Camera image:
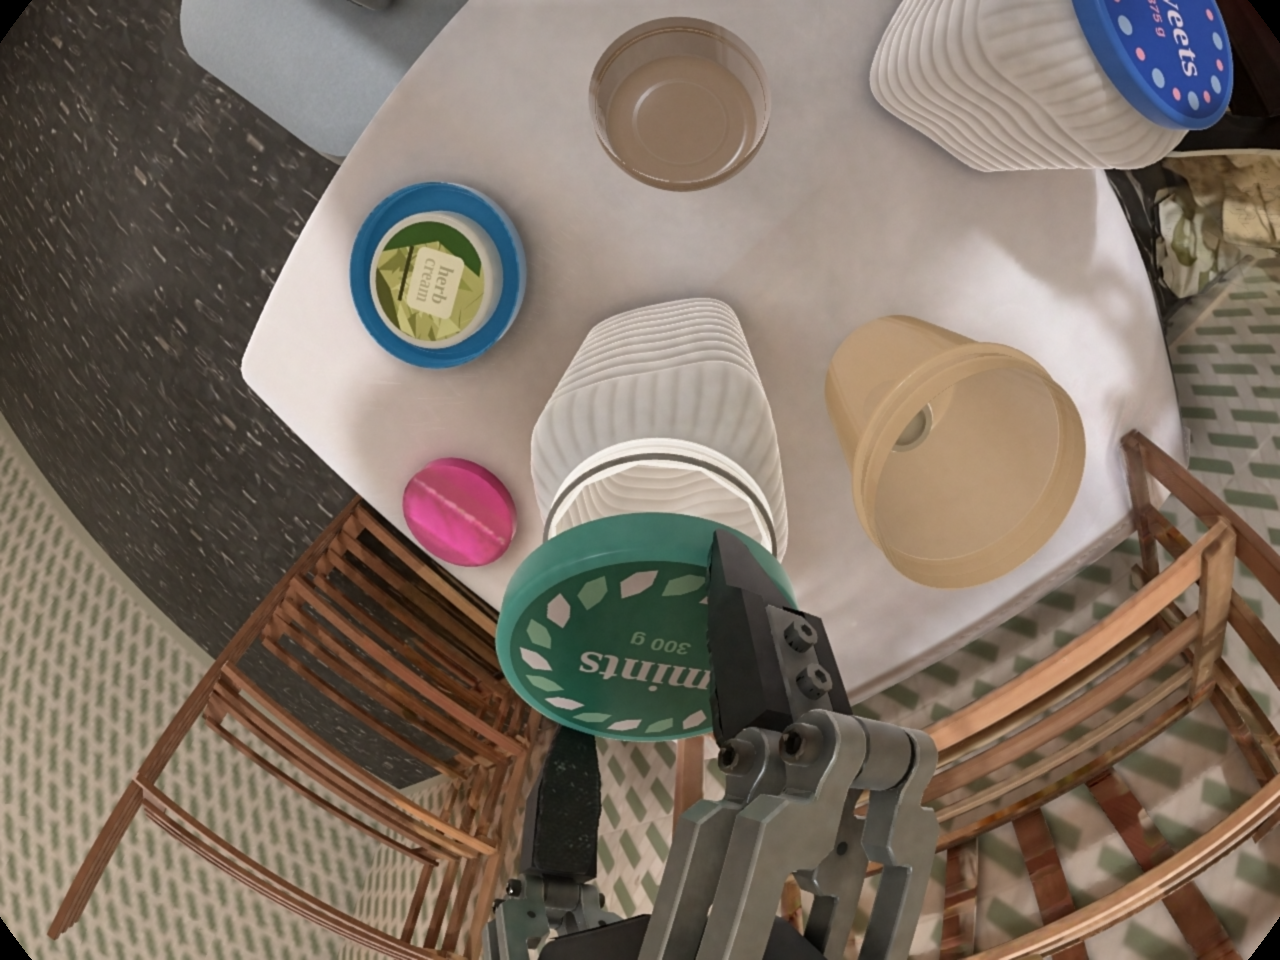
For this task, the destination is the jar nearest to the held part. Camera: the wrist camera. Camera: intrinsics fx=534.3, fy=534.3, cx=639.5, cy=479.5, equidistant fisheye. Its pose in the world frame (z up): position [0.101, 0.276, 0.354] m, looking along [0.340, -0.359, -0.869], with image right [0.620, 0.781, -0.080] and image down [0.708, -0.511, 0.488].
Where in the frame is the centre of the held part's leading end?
[649, 633]
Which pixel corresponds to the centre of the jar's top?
[658, 561]
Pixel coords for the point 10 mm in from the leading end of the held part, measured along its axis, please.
[650, 658]
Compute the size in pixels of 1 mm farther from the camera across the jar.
2.2
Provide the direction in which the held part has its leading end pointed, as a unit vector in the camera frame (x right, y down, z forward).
[0.00, -0.53, 0.85]
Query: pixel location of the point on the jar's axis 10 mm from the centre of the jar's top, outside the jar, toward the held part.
[657, 578]
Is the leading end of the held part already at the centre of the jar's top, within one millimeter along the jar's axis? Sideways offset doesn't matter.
no
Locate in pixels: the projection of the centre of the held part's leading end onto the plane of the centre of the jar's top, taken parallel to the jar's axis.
[657, 552]
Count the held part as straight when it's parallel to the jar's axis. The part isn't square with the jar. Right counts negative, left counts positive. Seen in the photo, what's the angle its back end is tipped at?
-5°
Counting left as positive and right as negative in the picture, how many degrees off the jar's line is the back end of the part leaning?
-5°
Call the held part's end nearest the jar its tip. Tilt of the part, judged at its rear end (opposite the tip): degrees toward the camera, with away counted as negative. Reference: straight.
-2°
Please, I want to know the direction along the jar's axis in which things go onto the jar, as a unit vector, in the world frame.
[0.00, 0.00, -1.00]
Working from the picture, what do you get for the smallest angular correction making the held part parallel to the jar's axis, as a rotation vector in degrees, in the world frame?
[2, -5, 0]
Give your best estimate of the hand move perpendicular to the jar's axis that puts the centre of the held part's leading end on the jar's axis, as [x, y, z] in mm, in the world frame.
[3.5, -2.1, 0.0]
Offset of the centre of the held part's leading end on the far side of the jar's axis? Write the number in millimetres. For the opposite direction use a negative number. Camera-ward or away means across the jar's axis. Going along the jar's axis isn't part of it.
-4.0
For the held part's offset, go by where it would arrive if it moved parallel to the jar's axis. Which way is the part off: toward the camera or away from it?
Toward the camera, 4.0 mm.
